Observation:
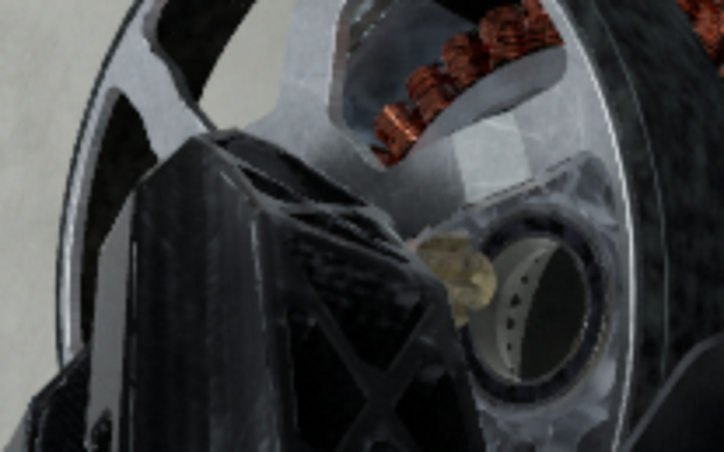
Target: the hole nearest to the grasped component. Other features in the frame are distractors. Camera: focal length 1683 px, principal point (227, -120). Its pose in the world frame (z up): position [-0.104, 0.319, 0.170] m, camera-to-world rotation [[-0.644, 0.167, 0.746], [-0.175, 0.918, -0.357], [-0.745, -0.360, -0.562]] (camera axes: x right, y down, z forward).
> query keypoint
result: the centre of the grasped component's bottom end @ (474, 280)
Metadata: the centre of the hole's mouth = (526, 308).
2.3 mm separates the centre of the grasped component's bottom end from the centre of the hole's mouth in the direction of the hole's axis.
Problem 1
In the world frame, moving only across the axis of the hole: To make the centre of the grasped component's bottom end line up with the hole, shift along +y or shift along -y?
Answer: +y
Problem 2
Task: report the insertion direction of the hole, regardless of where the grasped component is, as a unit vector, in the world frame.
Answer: [0.00, 0.00, -1.00]
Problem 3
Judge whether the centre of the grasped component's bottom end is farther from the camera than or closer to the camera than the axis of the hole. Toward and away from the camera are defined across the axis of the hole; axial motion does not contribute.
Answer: farther
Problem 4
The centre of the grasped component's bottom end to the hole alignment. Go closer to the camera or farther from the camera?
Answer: closer
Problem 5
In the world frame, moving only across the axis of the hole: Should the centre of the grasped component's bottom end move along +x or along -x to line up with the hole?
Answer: -x
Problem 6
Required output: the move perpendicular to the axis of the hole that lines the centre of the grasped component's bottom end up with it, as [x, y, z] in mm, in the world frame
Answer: [-5.7, 2.3, 0.0]
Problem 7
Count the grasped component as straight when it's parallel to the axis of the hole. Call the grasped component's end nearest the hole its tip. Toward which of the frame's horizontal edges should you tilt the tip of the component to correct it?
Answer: Toward the bottom edge
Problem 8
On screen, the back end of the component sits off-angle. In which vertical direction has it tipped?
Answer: Down
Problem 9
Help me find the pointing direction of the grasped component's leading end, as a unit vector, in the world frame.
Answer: [0.01, -0.19, -0.98]
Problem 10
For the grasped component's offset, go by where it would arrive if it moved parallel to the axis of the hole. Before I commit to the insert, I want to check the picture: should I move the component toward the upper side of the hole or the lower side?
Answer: Move it toward the lower side in the picture.
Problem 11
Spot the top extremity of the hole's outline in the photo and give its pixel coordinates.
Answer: (546, 239)
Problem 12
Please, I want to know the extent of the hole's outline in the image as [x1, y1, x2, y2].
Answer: [473, 237, 583, 380]
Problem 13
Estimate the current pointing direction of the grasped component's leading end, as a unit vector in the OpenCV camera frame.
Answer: [0.76, 0.18, 0.63]
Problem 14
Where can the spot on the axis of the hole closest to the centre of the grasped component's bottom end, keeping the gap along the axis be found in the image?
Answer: (512, 303)
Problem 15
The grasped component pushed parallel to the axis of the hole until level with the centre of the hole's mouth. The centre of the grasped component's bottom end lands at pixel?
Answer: (488, 285)
